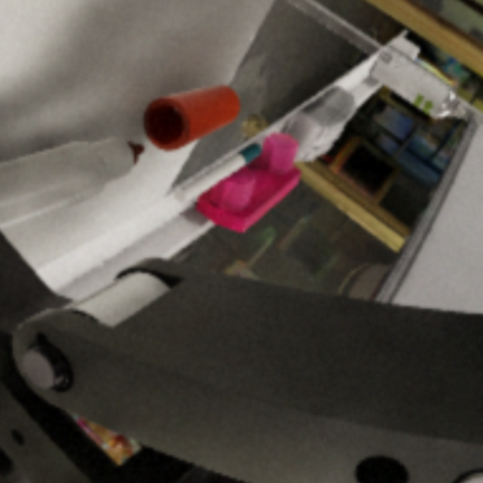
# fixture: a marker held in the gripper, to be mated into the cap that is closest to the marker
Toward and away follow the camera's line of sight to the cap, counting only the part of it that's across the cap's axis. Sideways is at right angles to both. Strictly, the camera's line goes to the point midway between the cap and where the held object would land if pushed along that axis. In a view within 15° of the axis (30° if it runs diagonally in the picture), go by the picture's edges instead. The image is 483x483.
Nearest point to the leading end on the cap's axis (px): (149, 130)
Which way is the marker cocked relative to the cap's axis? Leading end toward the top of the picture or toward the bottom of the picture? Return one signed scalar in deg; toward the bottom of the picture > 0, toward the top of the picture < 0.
-0.5
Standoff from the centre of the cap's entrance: 8 mm
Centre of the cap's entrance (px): (165, 124)
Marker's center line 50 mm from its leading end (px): (17, 192)
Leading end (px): (143, 147)
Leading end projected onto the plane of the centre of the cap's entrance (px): (159, 141)
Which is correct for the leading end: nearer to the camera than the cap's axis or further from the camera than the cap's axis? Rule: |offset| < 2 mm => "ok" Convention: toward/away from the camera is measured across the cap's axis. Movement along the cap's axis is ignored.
Further
